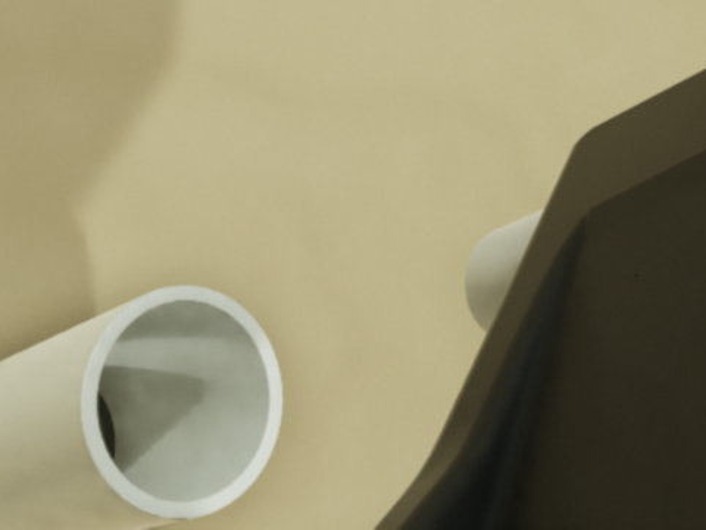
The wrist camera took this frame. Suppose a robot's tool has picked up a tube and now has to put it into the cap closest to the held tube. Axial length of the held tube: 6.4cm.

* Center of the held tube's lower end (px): (498, 283)
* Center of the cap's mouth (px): (187, 398)
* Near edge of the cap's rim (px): (100, 427)
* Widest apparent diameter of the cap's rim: 200 px
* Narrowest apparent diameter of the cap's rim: 170 px
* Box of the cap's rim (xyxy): [98, 300, 269, 501]
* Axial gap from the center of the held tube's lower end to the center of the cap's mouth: 22.2 mm
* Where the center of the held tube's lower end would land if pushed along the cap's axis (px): (277, 356)
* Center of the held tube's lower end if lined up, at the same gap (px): (414, 325)
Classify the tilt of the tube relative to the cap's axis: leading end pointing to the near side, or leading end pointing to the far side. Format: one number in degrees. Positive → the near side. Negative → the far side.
-1
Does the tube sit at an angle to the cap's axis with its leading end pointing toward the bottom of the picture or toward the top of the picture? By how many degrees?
8 degrees up
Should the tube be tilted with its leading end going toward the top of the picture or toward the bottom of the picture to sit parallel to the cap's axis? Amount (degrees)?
8 degrees down
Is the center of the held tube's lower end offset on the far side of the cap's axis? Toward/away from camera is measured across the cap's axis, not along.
Yes
